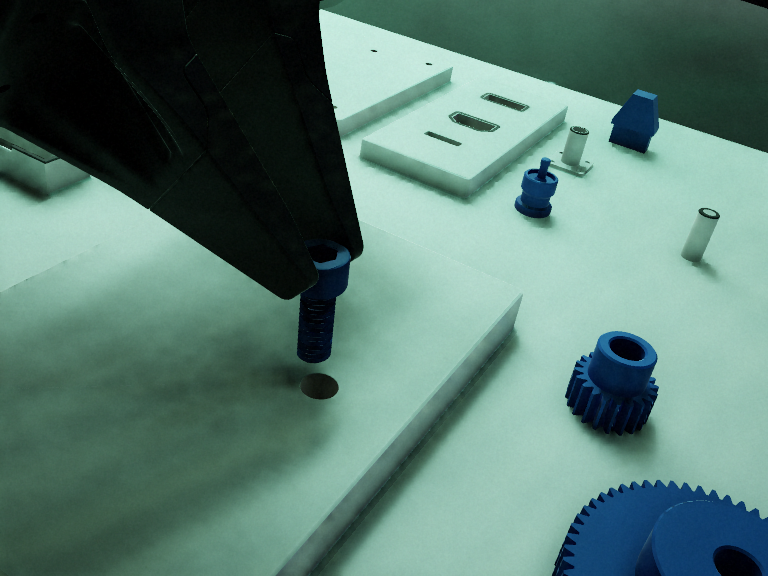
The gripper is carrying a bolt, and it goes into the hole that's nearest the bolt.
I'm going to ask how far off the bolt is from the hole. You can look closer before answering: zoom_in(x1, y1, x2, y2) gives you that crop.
zoom_in(180, 210, 390, 420)
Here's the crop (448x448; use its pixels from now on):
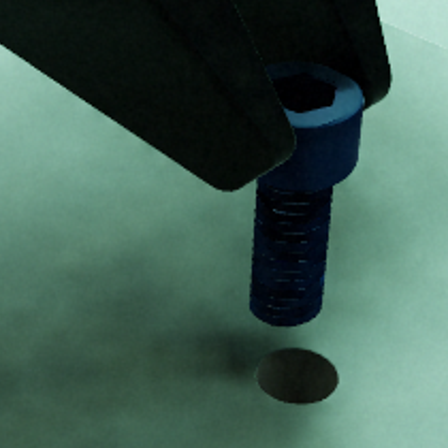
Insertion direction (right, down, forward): [-0.14, 0.82, 0.56]
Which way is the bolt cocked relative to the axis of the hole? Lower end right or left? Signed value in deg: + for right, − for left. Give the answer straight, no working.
1.9
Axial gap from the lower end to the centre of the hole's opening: 5 mm
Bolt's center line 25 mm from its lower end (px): [300, 119]
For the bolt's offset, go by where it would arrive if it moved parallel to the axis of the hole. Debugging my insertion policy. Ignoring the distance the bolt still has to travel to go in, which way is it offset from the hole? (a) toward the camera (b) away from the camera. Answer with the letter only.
b
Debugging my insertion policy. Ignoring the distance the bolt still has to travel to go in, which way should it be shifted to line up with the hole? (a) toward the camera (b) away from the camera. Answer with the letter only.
a
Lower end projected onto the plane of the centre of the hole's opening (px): [281, 340]
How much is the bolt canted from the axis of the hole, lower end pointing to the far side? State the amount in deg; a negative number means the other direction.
0.9
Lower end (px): [285, 305]
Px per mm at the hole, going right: 9.1
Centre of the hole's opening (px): [297, 375]
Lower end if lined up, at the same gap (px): [301, 340]
